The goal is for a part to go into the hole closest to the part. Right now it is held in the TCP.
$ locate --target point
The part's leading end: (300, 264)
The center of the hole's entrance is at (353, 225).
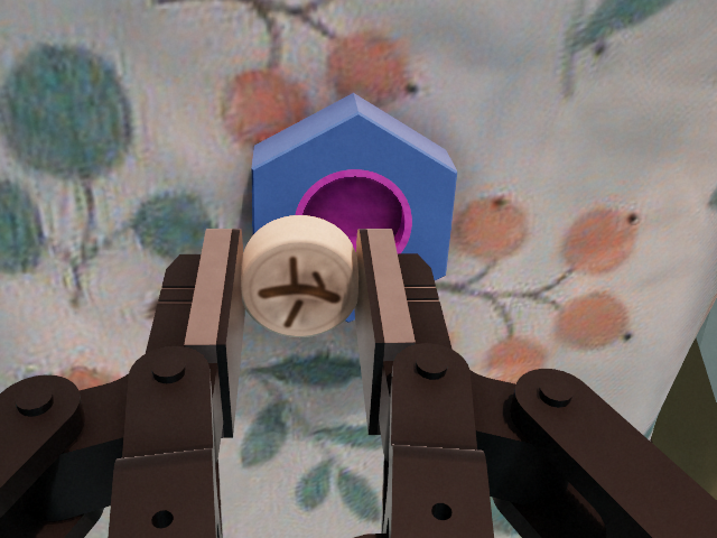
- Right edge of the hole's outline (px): (404, 220)
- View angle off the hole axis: 25°
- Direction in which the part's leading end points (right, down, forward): [-0.07, -0.54, 0.84]
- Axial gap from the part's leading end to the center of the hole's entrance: 31.5 mm
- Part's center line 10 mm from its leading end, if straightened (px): (300, 287)
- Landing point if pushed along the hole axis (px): (298, 206)

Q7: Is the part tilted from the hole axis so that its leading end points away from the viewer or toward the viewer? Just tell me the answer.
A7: Toward

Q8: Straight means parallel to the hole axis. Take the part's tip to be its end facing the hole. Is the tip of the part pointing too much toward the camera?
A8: Yes

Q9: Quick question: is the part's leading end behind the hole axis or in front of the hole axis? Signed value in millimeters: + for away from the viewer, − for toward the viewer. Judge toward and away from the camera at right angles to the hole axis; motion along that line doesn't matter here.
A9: -6.7

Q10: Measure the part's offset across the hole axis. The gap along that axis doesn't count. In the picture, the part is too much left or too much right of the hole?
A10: Too much left

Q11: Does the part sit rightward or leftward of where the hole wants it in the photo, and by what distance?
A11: Leftward, 13.1 mm
